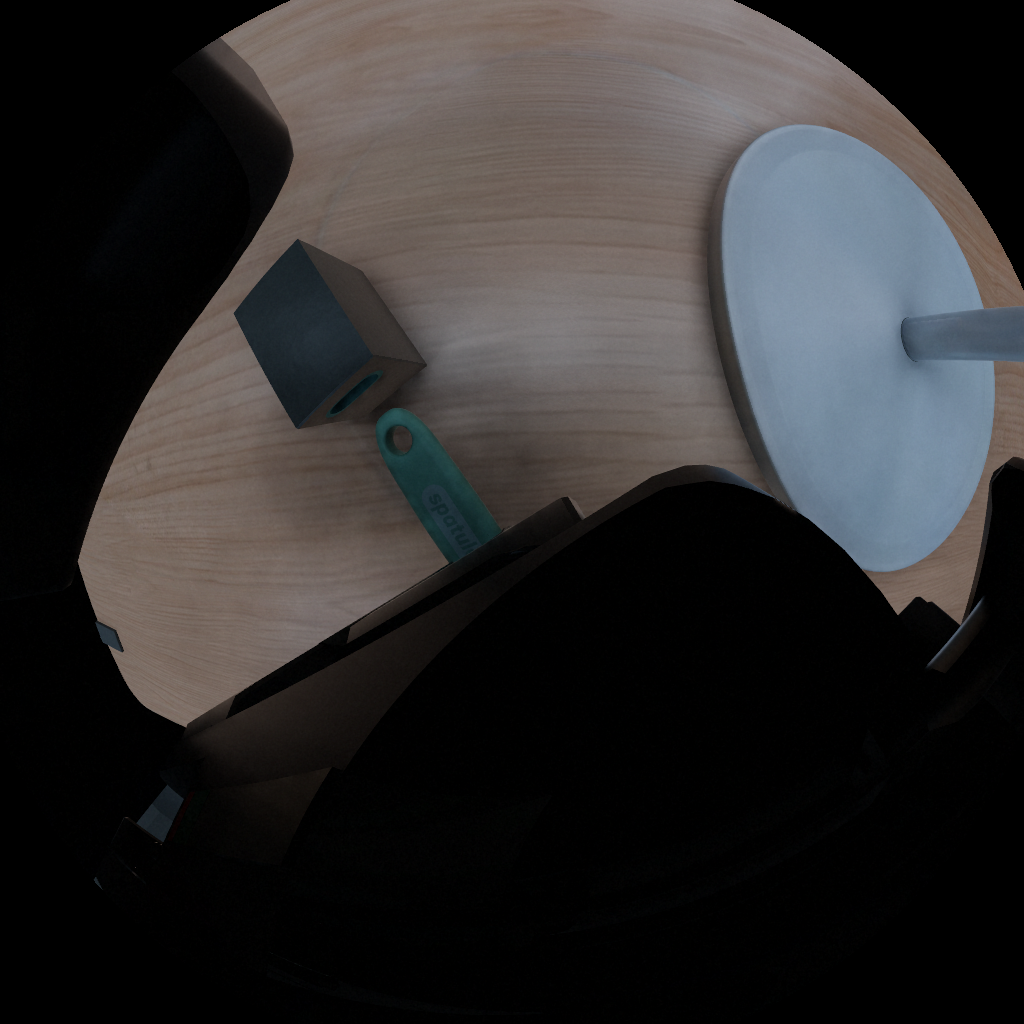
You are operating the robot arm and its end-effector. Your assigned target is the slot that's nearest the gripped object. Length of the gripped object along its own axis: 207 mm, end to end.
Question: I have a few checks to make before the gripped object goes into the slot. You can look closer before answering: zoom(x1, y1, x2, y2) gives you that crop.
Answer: zoom(250, 320, 540, 610)
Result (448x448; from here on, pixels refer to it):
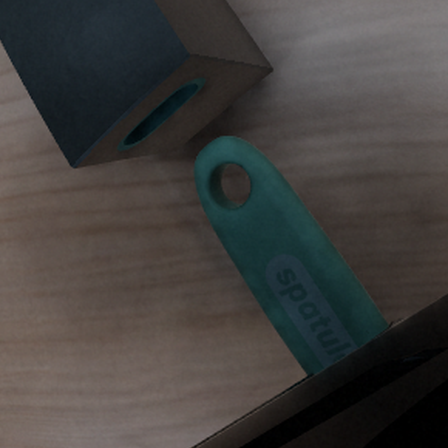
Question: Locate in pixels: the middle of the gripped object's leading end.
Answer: x=209, y=143
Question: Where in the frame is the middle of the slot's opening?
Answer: x=160, y=115
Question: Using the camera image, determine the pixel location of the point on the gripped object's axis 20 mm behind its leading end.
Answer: x=274, y=241
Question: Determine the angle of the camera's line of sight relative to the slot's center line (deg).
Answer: 72
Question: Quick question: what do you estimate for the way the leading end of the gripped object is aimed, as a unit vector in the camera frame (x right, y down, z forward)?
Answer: [-0.54, -0.82, -0.18]
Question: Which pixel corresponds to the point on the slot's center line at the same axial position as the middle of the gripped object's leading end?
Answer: x=191, y=162
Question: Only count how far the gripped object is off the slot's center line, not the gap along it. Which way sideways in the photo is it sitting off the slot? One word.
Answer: right
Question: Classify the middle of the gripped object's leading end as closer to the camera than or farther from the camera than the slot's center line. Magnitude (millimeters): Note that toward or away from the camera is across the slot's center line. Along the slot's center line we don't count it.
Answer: 4.4 mm closer
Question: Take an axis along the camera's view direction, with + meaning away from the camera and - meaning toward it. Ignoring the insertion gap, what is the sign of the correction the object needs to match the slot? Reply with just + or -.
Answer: +
